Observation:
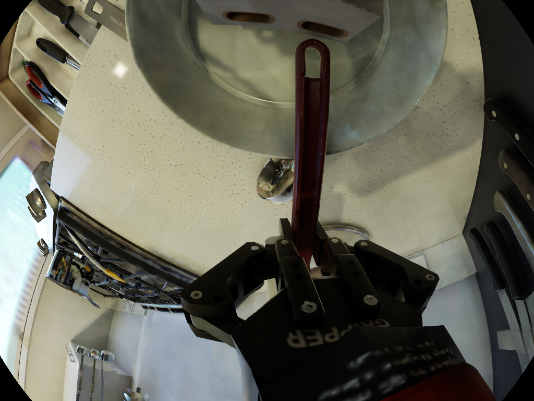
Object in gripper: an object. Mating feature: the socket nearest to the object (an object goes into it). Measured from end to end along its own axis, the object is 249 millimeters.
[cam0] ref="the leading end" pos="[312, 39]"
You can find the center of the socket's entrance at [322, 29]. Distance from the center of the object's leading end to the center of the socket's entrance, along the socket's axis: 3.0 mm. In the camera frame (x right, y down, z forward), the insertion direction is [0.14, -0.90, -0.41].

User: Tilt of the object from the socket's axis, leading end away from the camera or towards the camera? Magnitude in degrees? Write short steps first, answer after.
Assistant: If it were straight, the object would be seen about 69° from end-on
It's seen about 72° from end-on
Its tail end leans 72 - 69 = 3° away from the camera, so its leading end points towards the camera
=> 3° towards
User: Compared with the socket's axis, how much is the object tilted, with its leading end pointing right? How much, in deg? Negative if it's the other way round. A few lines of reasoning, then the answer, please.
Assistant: Leading end at [312, 39]
50 mm back along its center line: [311, 121]
If it were straight, that would be at [299, 120]
The difference has a component of 11.7 px right
At about 1.74 px/mm, that's 11.7 / 1.74 = 6.7 mm
Its tail end leans asin(6.7 / 50) = 8° that way, so its leading end points left
=> -8
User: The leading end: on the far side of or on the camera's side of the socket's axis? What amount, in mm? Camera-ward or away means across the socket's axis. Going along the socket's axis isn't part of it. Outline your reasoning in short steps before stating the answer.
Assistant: Leading end at [312, 39], socket at [322, 29]
Gap along the axis ≈ 3.0 mm
Pushed straight in, it lands at [313, 34]
Its miss has a component of 7.1 px away from the camera
Scale that way ≈ 0.65 px/mm
Offset = 7.1 / 0.65 = 10.9 mm
=> 10.9 mm to the far side
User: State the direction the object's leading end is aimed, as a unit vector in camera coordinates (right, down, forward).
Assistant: [0.00, -0.90, -0.43]
